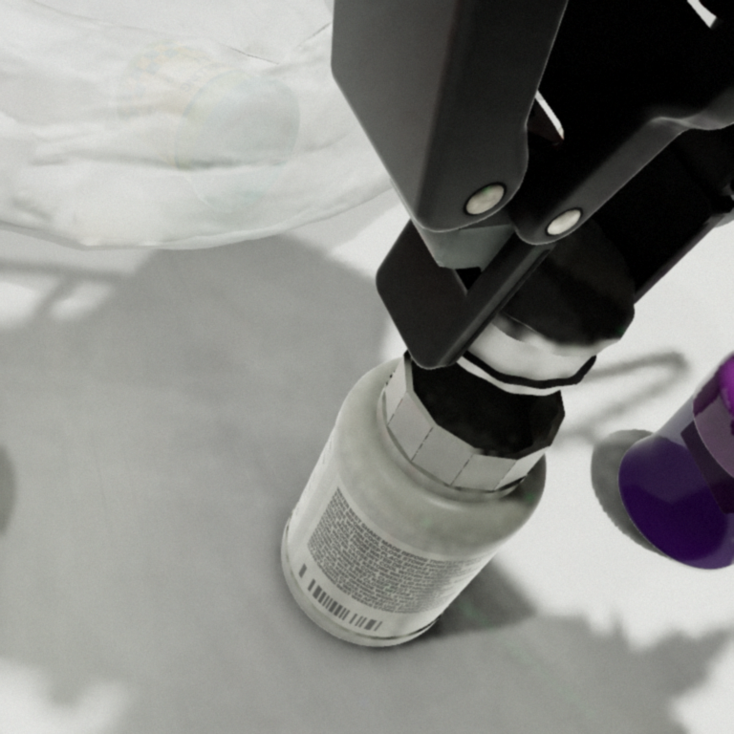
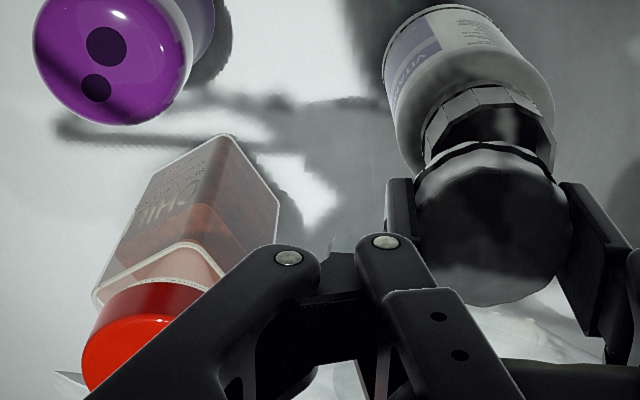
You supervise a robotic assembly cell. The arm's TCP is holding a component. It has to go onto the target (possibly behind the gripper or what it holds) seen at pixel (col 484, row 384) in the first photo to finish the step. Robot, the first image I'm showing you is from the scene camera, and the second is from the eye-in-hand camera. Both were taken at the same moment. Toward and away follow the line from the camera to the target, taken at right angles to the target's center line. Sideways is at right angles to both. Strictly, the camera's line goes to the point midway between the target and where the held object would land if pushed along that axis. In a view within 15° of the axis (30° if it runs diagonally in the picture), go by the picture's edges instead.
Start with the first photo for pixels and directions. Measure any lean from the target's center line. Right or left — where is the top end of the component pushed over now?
It is pushed over to the right.
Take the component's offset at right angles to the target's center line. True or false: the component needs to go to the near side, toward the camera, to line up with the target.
True
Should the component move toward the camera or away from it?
toward
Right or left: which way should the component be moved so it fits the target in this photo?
right
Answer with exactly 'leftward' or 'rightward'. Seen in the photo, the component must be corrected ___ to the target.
rightward
